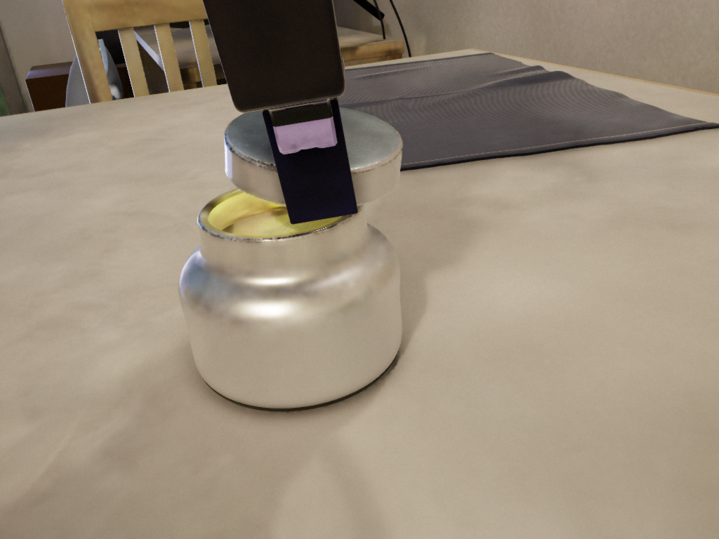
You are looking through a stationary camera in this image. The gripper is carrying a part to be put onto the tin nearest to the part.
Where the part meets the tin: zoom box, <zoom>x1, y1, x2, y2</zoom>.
<zoom>80, 0, 510, 430</zoom>
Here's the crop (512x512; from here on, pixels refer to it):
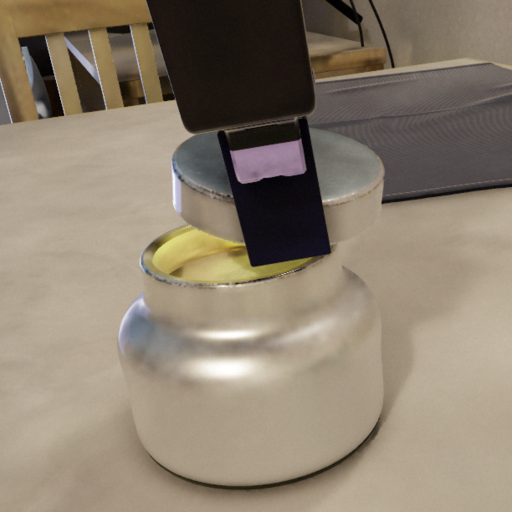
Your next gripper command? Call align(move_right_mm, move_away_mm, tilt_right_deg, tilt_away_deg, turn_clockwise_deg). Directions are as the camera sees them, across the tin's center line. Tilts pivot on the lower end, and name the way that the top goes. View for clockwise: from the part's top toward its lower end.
align(-13.2, -11.6, -7, 8, 0)
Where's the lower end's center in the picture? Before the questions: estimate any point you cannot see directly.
(278, 199)
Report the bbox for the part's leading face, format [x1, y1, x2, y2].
[173, 159, 380, 250]
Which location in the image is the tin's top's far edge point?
(237, 212)
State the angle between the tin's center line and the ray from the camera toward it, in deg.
69
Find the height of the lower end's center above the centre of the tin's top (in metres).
0.0086
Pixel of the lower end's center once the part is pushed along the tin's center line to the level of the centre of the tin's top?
(280, 225)
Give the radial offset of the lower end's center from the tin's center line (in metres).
0.0176
